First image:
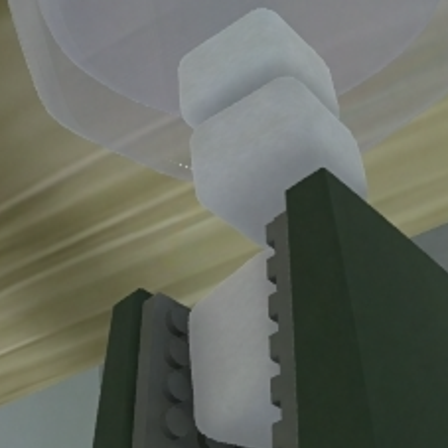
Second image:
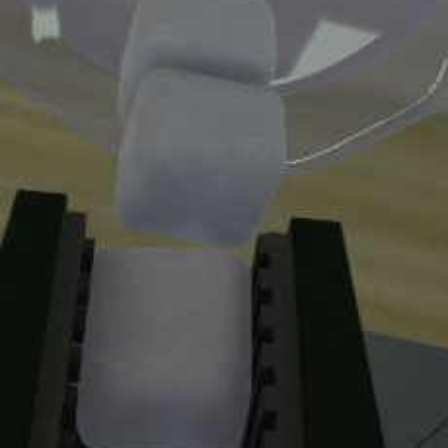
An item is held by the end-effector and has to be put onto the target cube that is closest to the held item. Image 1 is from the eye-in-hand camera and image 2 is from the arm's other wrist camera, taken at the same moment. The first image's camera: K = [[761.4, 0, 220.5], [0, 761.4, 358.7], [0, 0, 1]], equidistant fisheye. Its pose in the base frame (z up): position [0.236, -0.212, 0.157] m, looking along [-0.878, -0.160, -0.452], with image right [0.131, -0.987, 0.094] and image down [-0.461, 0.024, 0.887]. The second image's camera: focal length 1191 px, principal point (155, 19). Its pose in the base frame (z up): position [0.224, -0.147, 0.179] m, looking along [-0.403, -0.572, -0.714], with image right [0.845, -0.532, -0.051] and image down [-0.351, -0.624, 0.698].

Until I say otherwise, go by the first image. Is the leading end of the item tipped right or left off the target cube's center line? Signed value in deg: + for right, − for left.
+1
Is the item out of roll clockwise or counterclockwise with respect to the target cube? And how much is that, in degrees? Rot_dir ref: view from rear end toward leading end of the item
counterclockwise, 17°
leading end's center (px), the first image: (267, 286)
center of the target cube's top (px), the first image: (286, 207)
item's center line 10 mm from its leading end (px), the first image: (278, 369)
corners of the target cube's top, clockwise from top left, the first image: (194, 206), (305, 144), (373, 210), (270, 260)
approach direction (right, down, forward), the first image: [-0.09, -0.89, 0.45]
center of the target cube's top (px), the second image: (197, 206)
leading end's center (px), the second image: (169, 274)
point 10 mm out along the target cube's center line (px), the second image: (195, 288)
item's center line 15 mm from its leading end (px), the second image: (160, 417)
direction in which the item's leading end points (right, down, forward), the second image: [0.06, -0.69, 0.72]
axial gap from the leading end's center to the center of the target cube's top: 10.1 mm
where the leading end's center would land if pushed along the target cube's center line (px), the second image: (173, 192)
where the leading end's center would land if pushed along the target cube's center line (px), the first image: (256, 212)
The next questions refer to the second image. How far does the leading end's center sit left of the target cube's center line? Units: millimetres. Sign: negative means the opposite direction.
+2.6
